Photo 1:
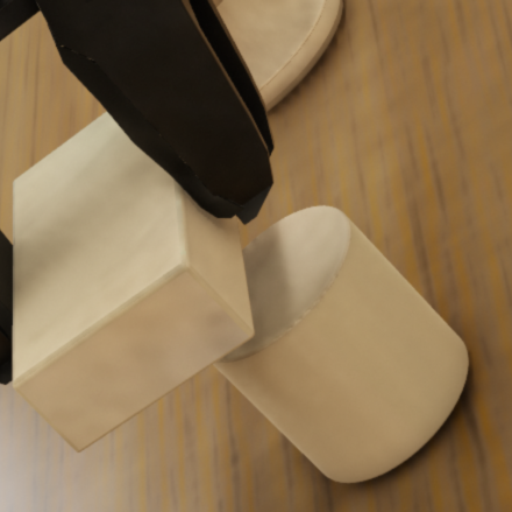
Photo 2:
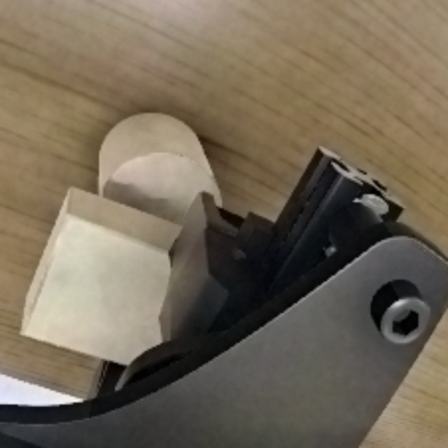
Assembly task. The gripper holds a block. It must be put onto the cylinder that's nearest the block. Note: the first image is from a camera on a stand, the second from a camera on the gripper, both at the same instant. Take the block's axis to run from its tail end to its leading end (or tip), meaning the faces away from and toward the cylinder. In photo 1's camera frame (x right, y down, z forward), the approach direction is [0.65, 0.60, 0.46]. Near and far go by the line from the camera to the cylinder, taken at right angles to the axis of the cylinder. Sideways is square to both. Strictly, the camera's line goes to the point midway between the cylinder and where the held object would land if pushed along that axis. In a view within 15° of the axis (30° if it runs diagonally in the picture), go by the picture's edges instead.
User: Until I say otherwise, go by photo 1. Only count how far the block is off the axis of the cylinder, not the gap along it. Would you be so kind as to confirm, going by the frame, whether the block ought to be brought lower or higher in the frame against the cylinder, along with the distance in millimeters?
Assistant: Higher, 12.2 mm
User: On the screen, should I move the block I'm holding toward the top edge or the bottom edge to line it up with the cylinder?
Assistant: top
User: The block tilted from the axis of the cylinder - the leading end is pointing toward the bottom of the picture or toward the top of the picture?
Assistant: Down
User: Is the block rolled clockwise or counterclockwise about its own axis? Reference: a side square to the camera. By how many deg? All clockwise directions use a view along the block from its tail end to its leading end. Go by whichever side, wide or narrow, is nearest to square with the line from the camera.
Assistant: Clockwise, 17 deg
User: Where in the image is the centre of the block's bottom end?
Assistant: (155, 285)
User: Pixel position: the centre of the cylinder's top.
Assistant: (270, 281)
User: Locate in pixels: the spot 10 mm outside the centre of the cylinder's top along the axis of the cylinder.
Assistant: (227, 237)
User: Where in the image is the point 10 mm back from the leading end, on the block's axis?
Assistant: (112, 238)
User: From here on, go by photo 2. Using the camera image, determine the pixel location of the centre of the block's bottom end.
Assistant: (173, 286)
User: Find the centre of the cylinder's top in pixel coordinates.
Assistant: (161, 209)
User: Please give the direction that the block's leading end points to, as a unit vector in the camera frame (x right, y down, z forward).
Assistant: [-0.02, -0.59, 0.81]
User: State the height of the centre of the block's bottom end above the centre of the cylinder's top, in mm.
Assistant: 14.2 mm
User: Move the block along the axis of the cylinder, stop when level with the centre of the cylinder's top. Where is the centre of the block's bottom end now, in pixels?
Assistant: (167, 253)
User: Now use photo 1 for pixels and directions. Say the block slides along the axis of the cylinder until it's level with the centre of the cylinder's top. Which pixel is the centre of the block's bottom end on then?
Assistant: (218, 347)
